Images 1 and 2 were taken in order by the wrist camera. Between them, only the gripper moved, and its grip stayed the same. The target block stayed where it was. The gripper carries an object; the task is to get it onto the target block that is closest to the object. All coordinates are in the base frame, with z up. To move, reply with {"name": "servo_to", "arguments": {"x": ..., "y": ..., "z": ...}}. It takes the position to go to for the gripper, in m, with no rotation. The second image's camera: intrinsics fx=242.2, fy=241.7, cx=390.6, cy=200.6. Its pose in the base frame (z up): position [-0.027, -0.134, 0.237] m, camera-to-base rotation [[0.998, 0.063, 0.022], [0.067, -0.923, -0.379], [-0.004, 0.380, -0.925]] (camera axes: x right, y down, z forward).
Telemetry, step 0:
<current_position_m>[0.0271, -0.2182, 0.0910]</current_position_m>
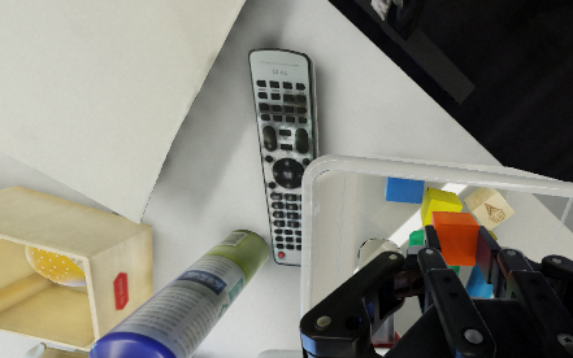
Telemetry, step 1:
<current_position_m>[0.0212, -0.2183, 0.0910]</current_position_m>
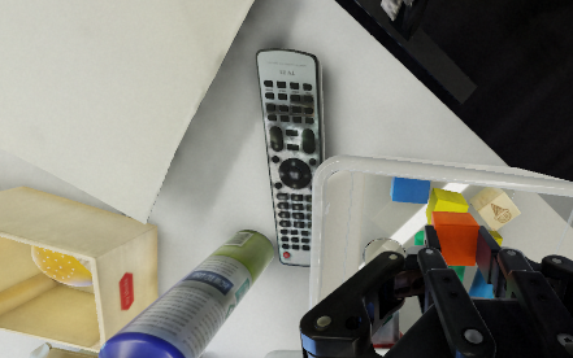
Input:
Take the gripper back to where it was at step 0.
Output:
{"name": "servo_to", "arguments": {"x": 0.0271, "y": -0.2182, "z": 0.0910}}
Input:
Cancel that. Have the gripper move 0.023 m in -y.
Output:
{"name": "servo_to", "arguments": {"x": 0.0212, "y": -0.2413, "z": 0.0910}}
